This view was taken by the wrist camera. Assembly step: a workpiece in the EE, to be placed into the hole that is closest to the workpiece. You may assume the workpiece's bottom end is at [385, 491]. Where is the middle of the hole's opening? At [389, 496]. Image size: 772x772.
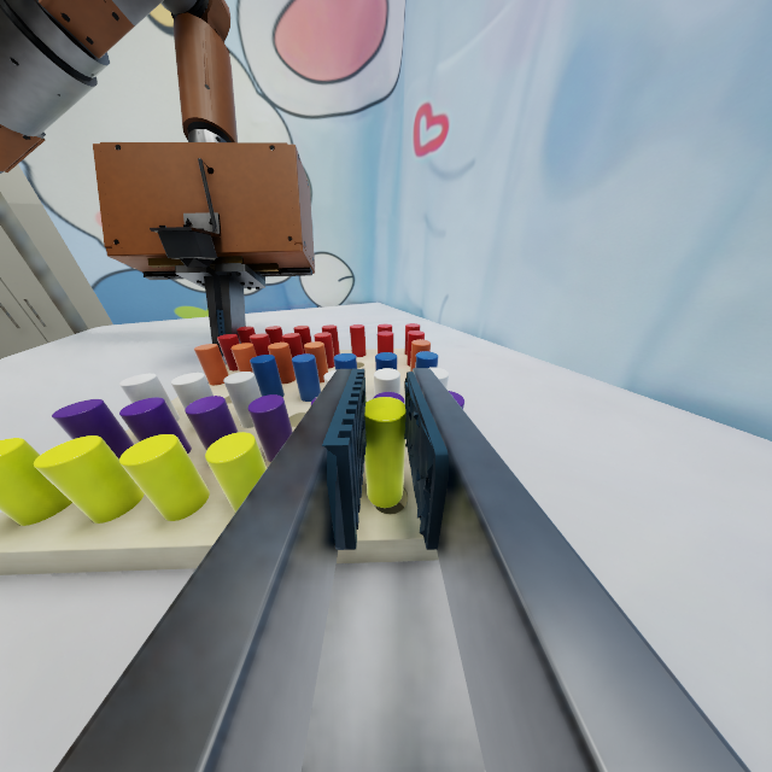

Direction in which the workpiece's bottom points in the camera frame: [0.00, 0.89, 0.46]
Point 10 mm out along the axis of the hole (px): [389, 479]

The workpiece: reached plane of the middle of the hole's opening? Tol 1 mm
Yes
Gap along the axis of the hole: 0.4 mm
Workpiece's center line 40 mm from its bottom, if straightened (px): [383, 409]
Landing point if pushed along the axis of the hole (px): [385, 492]

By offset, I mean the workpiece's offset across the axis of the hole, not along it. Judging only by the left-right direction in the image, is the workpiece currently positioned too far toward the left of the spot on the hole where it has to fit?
Yes

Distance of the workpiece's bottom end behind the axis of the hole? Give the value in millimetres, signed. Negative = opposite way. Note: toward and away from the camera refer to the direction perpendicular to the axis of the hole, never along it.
1.8

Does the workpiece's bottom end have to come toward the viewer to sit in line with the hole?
Yes
